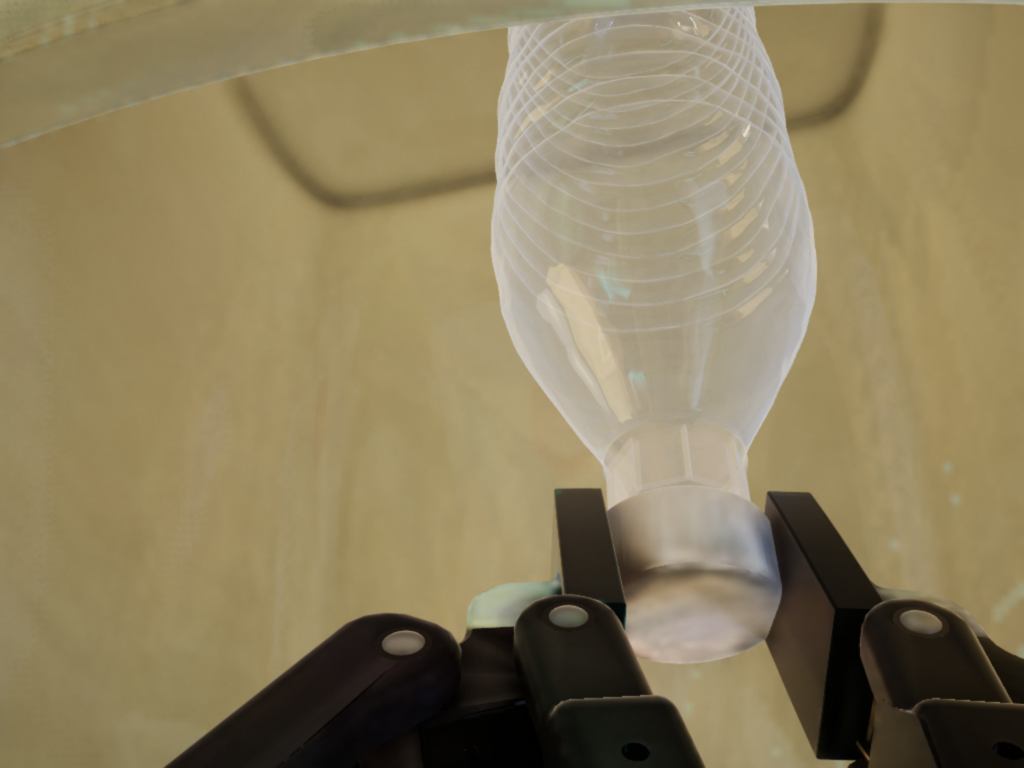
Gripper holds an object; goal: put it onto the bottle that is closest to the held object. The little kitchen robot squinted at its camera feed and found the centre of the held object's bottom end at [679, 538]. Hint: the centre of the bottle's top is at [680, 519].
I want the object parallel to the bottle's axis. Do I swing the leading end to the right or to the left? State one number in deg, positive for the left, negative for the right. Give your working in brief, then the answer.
Leading end at [679, 538]
10 mm back along its center line: [685, 594]
If it were straight, that would be at [685, 594]
The difference has a component of 0.7 px to the right
At about 6.87 px/mm, that's 0.7 / 6.87 = 0.1 mm
Its tail end leans asin(0.1 / 10) = 1° that way, so its leading end points to the left
=> -1
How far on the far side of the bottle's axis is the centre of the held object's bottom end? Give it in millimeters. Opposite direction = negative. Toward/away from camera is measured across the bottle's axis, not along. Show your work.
Leading end at [679, 538], bottle at [680, 519]
Gap along the axis ≈ 6.7 mm
Pushed straight on, it lands at [675, 503]
Its miss has a component of 16.5 px nearer to the camera
Scale that way ≈ 3.77 px/mm
Offset = 16.5 / 3.77 = 4.4 mm
=> -4.4
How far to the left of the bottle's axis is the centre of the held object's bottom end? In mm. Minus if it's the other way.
0.5
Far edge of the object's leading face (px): [684, 589]
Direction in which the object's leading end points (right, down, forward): [0.01, -0.73, 0.69]
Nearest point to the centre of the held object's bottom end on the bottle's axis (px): [684, 554]
